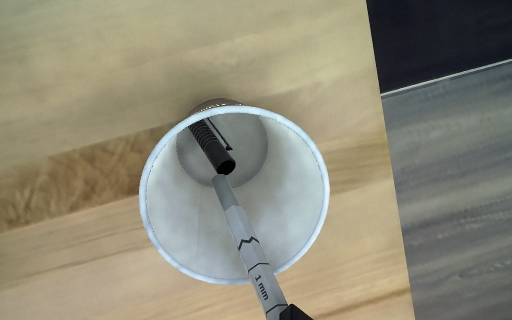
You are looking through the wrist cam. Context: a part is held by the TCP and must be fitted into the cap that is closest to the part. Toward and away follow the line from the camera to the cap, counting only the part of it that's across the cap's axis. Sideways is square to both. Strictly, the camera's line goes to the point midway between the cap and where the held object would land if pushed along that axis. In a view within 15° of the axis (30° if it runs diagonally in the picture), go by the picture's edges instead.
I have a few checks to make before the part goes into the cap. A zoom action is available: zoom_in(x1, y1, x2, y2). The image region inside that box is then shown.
zoom_in(160, 140, 260, 240)
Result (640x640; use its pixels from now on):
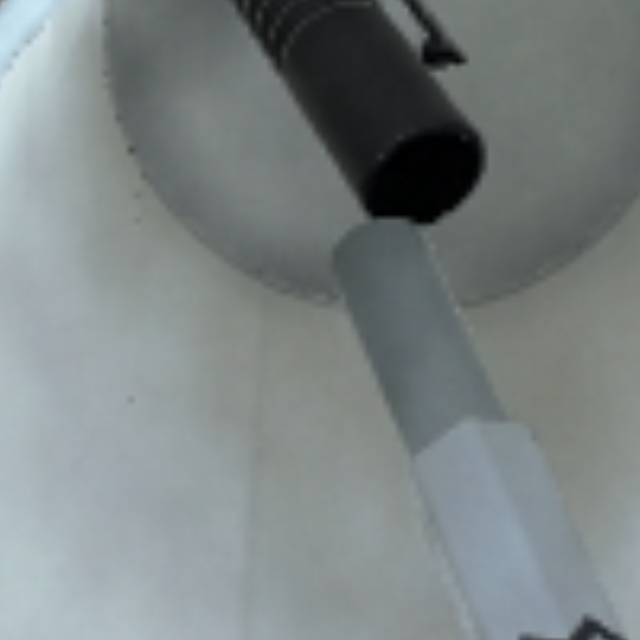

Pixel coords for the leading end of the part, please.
(378, 256)

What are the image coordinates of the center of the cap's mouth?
(425, 177)

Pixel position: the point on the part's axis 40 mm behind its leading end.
(523, 586)

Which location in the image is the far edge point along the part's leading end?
(398, 286)

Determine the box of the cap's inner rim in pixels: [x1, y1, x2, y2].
[372, 131, 477, 222]

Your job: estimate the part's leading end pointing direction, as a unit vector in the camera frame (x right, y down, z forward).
[-0.34, -0.61, 0.72]

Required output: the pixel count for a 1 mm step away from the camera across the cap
7.3

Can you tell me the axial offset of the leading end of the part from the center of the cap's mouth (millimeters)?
5 mm

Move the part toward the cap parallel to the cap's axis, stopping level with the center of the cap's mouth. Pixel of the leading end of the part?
(352, 217)

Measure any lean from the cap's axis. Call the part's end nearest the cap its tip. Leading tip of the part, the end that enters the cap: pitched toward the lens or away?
Away

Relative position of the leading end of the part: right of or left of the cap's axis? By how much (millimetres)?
left, 7 mm

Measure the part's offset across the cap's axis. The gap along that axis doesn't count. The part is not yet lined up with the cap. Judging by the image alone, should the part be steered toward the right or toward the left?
Toward the right

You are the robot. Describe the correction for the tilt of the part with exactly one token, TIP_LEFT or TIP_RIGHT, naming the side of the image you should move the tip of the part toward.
TIP_LEFT
